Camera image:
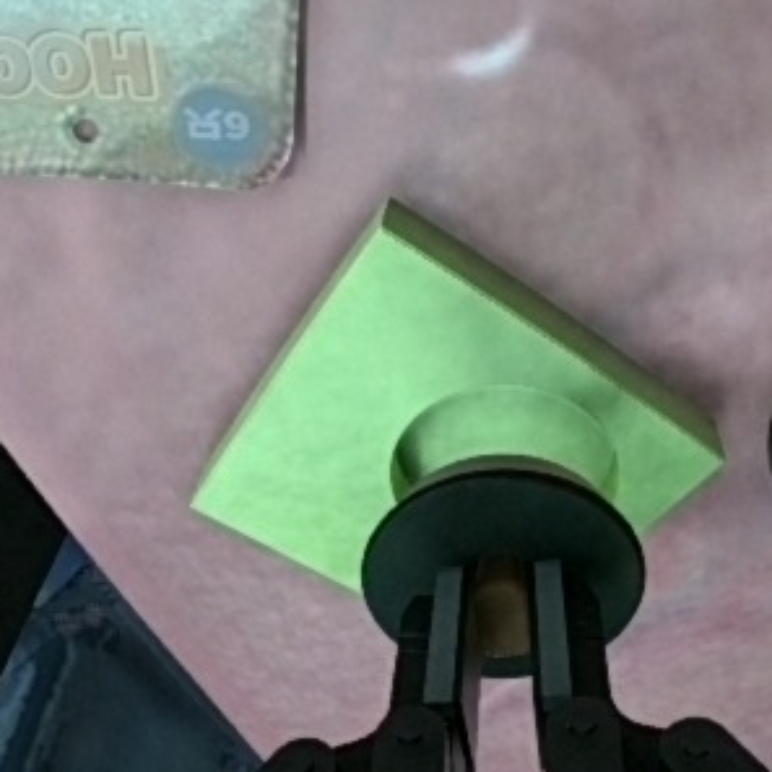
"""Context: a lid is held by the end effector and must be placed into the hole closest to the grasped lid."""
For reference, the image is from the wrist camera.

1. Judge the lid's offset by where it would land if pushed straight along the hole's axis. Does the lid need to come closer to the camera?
No.

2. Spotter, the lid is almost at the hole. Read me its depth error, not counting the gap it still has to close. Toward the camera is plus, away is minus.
+16 mm

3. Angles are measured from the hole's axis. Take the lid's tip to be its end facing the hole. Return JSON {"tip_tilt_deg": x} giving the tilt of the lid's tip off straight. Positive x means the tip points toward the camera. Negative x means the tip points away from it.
{"tip_tilt_deg": -2}

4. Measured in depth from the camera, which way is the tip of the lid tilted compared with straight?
Away from the camera
